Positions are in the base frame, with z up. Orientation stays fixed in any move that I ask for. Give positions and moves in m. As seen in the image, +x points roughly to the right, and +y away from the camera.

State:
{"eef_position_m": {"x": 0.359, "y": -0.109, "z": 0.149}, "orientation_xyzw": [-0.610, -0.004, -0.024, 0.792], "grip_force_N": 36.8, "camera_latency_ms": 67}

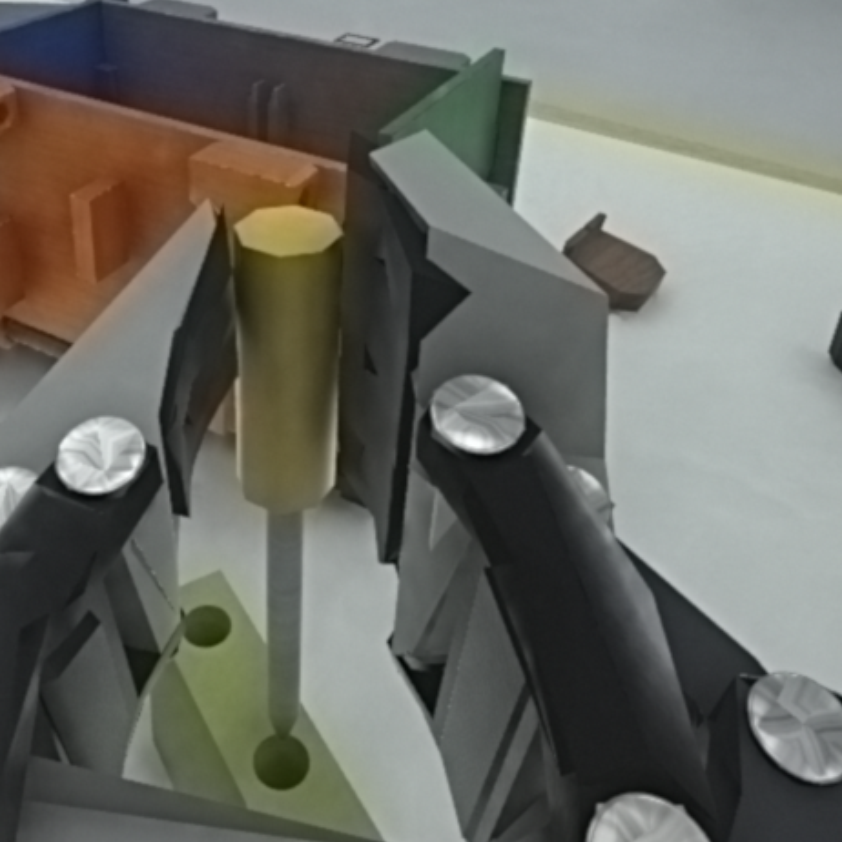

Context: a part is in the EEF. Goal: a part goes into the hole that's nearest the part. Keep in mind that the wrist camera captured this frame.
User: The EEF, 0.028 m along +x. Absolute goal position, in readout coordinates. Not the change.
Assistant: {"x": 0.387, "y": -0.109, "z": 0.149}

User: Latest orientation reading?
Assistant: [-0.610, -0.004, -0.024, 0.792]

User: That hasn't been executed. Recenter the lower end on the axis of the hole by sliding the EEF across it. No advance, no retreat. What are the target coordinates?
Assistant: {"x": 0.359, "y": -0.113, "z": 0.149}
